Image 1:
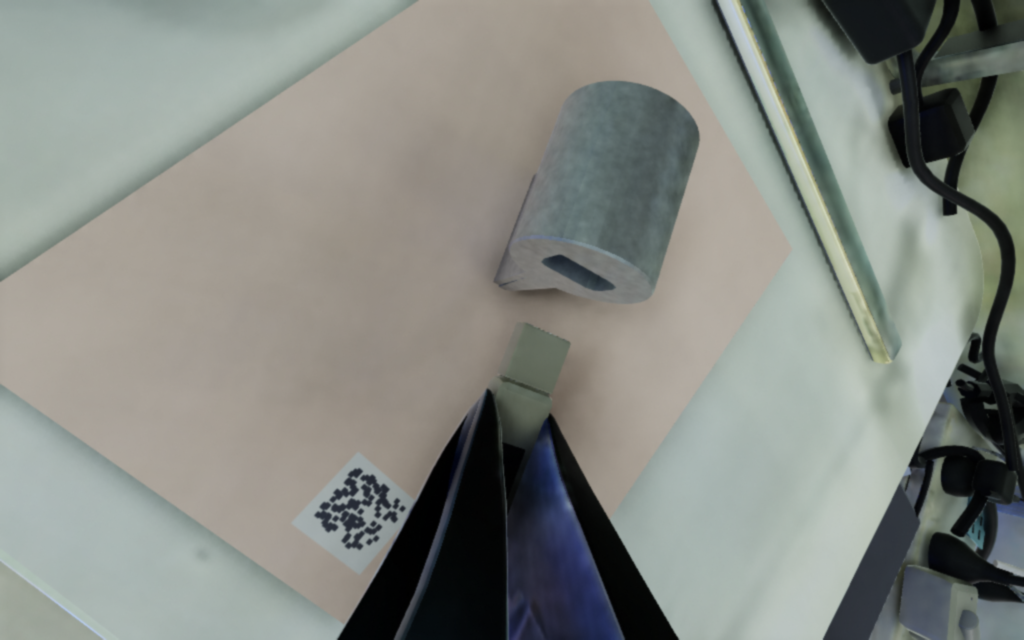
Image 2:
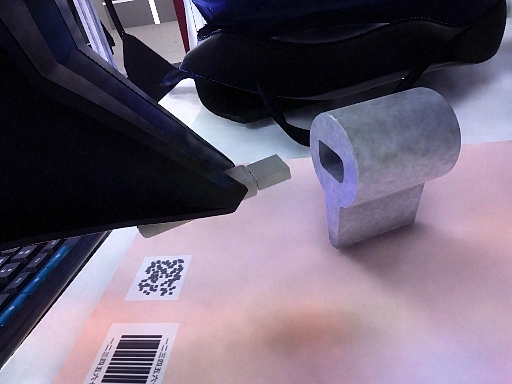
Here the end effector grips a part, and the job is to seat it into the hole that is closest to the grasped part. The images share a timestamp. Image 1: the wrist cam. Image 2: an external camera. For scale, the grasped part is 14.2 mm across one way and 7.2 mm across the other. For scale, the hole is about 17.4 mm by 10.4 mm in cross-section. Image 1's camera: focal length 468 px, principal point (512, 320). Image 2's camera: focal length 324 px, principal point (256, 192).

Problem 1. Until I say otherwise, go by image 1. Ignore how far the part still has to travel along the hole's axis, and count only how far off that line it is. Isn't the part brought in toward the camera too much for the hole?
Yes

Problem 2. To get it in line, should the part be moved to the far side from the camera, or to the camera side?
To the far side from the camera, 3 mm.

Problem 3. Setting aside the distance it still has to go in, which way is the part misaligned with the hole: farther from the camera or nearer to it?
Nearer

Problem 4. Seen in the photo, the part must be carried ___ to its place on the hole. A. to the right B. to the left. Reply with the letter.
A

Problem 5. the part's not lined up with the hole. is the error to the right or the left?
to the left

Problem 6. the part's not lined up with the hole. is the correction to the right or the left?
to the right

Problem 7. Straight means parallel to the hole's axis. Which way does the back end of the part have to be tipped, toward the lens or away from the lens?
Toward the lens

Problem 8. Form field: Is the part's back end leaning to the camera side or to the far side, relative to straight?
The back end leans 5° to the far side.

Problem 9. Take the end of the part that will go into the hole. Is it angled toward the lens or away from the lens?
Toward the lens

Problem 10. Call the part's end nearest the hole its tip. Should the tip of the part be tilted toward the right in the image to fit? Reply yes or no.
no

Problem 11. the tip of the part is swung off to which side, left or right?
right
